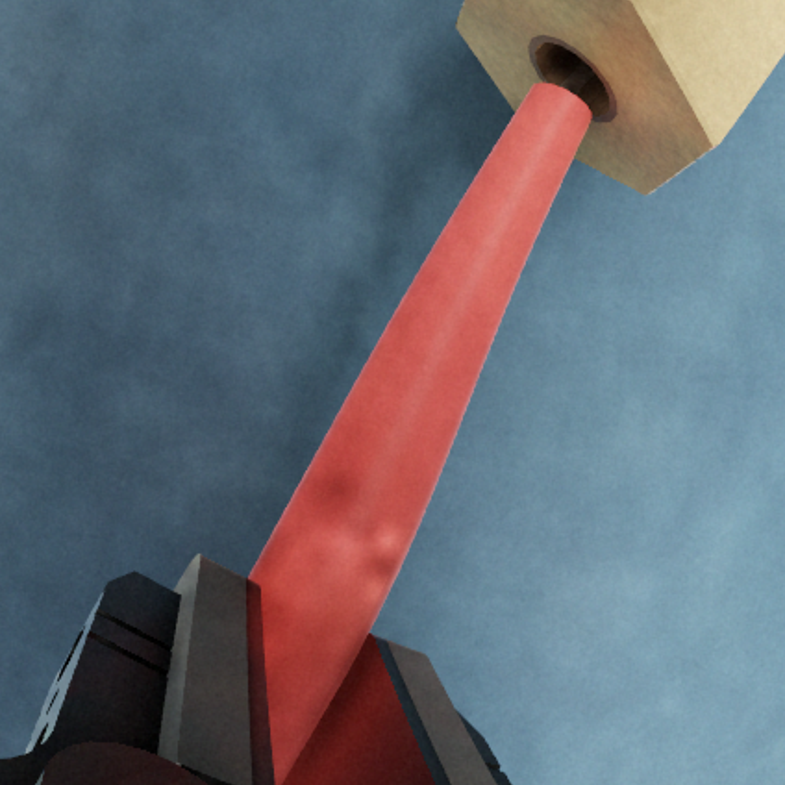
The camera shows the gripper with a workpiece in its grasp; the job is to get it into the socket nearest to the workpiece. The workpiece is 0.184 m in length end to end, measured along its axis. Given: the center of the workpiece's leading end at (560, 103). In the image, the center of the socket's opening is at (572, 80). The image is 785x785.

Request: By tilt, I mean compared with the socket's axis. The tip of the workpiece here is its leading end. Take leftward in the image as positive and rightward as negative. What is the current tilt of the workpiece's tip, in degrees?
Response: 14°

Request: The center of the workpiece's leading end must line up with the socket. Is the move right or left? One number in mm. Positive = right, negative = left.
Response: -0.9
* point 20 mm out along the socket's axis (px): (461, 197)
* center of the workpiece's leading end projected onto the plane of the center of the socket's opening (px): (577, 85)
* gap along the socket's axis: 3.2 mm

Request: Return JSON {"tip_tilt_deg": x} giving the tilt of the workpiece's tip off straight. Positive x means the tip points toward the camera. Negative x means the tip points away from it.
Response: {"tip_tilt_deg": 2}

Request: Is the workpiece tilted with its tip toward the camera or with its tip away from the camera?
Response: It's tilted 2° with its tip toward the camera.
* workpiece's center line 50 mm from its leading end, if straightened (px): (250, 430)
